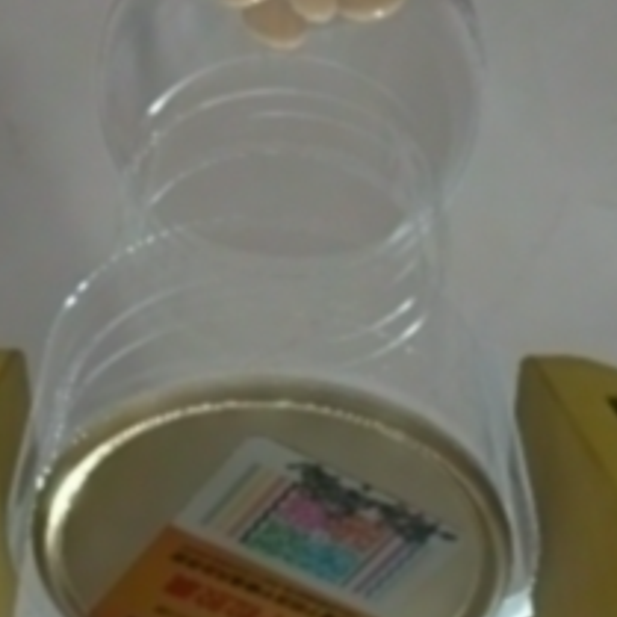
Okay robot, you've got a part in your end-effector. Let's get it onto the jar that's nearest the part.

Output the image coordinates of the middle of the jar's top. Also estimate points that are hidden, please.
x=276, y=275
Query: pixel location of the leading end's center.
x=271, y=397
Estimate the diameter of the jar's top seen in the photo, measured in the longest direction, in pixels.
331
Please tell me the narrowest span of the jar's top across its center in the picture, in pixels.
256
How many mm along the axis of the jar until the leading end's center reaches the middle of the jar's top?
18.9 mm
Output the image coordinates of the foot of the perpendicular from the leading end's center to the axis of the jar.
x=268, y=428
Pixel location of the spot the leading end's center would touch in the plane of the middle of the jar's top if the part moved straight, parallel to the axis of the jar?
x=279, y=247
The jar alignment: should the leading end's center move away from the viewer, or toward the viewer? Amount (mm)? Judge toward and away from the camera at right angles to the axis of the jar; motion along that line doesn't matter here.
3.6 mm away
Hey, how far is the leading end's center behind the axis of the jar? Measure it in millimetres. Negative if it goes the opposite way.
-3.6
